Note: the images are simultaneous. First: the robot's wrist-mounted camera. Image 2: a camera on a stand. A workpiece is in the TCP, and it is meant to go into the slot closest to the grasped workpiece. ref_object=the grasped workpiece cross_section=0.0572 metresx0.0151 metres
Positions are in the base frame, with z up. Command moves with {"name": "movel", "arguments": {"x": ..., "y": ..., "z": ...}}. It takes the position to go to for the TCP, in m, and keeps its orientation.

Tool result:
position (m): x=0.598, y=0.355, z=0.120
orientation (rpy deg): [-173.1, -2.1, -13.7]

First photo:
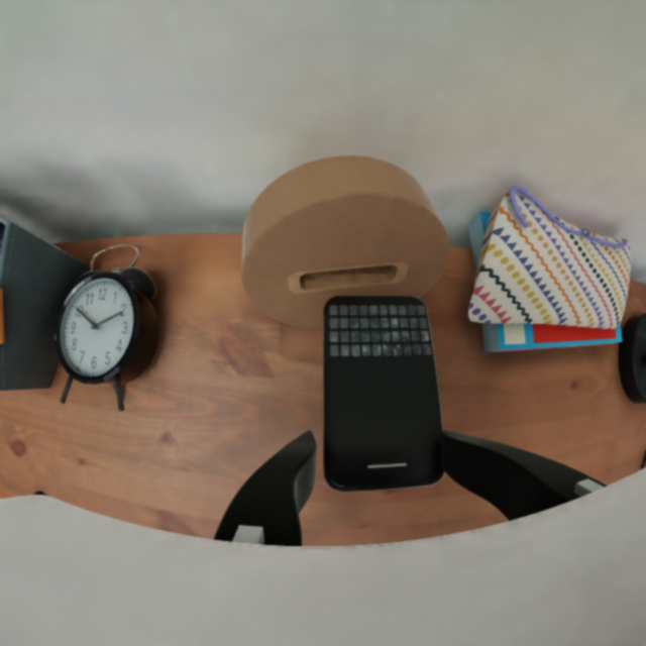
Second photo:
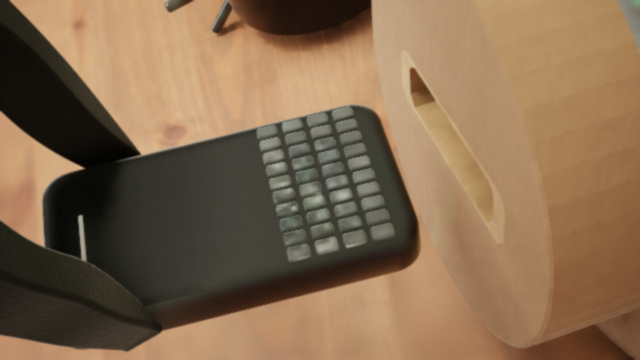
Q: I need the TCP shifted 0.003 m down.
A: {"name": "movel", "arguments": {"x": 0.598, "y": 0.355, "z": 0.117}}
